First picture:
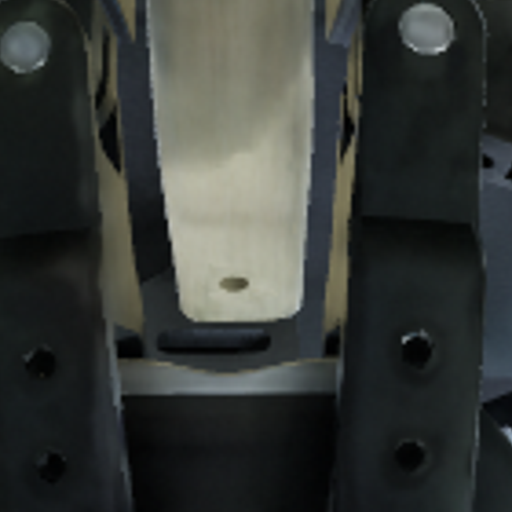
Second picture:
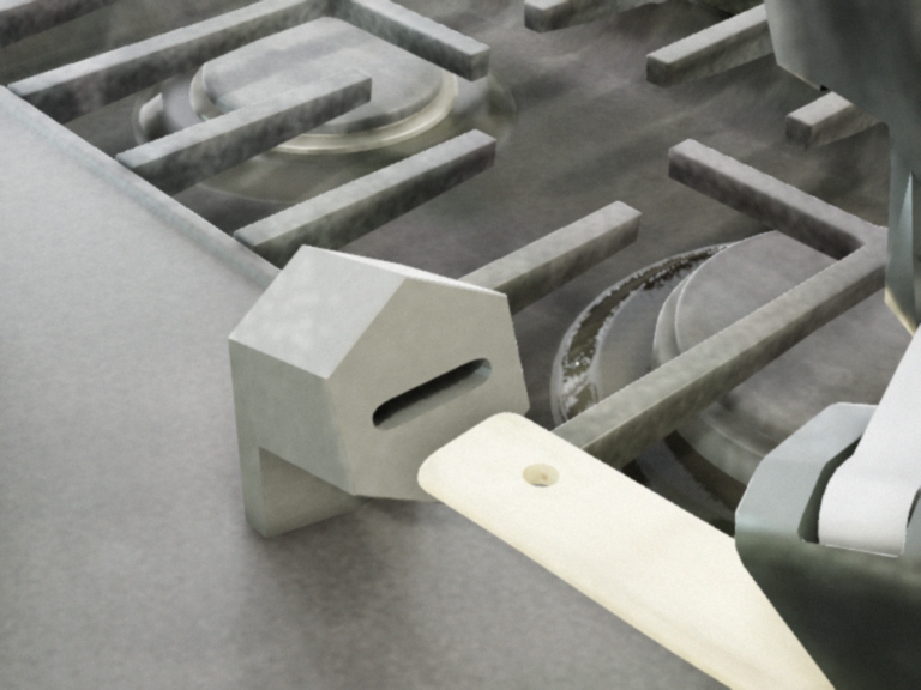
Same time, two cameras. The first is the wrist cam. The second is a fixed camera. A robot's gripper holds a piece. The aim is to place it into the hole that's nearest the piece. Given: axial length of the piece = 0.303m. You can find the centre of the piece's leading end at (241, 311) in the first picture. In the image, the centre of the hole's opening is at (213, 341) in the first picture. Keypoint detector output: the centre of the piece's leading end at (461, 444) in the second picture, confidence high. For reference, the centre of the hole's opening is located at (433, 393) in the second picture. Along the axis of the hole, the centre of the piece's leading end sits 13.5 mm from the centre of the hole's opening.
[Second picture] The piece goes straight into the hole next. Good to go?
Not yet. Swing the piece's tail end 7 deg up in the image and 20 deg closer to the camera, pivoting on its leading end. Shift the piece 6.7 mm up in the image. Then slide it straight in.
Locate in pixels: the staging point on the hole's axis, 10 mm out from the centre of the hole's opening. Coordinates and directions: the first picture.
(220, 336)
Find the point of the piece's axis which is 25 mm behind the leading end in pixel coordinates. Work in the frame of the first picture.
(238, 256)
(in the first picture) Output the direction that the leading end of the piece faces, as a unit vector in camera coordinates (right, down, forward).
[0.00, 0.65, 0.76]
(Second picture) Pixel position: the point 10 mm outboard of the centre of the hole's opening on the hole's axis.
(464, 406)
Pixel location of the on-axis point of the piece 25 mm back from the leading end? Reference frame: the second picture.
(568, 508)
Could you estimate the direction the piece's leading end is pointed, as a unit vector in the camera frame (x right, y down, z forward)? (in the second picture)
[-0.73, -0.40, 0.55]
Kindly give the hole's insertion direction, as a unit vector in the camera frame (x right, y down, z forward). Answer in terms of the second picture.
[-0.57, -0.19, 0.80]
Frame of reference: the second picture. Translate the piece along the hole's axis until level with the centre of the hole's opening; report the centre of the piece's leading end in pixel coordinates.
(419, 427)
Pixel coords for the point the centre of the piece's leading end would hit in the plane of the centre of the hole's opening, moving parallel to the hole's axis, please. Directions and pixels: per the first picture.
(231, 320)
